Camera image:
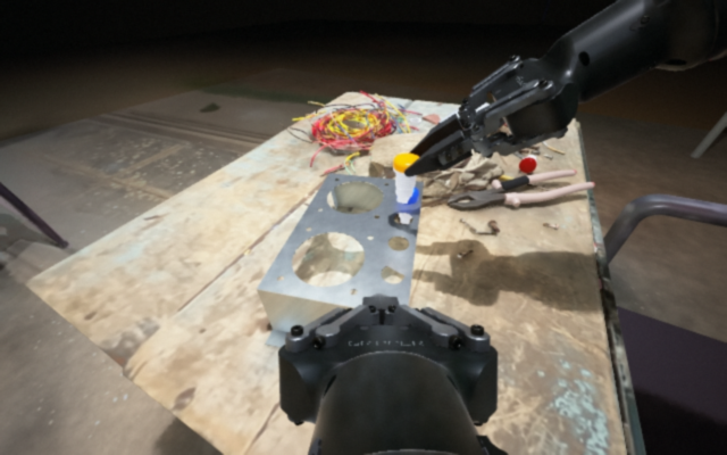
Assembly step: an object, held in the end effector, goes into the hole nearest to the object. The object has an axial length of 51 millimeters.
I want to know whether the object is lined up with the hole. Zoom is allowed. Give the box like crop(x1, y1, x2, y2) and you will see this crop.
crop(350, 130, 470, 250)
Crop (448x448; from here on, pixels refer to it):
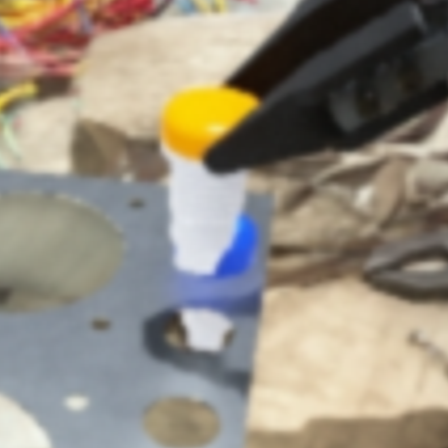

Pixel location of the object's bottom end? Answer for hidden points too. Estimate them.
(199, 261)

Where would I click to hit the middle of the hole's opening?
(199, 330)

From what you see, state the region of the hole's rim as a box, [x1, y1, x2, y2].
[164, 308, 234, 353]

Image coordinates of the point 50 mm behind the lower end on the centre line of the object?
(215, 104)

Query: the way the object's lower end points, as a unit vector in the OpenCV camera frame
[0.02, 0.74, 0.67]

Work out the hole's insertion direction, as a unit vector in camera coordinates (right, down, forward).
[0.03, 0.75, 0.66]

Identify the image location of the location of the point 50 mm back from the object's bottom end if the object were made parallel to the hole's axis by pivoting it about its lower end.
(212, 103)

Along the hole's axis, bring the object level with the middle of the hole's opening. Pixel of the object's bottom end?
(194, 328)

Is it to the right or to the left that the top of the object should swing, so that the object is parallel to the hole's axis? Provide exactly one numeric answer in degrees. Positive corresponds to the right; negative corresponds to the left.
-1

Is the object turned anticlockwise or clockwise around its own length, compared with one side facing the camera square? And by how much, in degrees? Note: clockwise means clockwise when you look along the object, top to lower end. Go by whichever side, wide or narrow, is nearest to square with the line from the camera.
Hard to tell from this view: somewhere between 39° clockwise and 6° clockwise. A closer look or another angle would help.

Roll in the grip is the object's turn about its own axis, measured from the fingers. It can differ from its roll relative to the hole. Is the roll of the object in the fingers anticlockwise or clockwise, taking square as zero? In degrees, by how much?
Hard to tell from this view: somewhere between 30° clockwise and 4° anticlockwise. I'd look again from closer, or from another side.
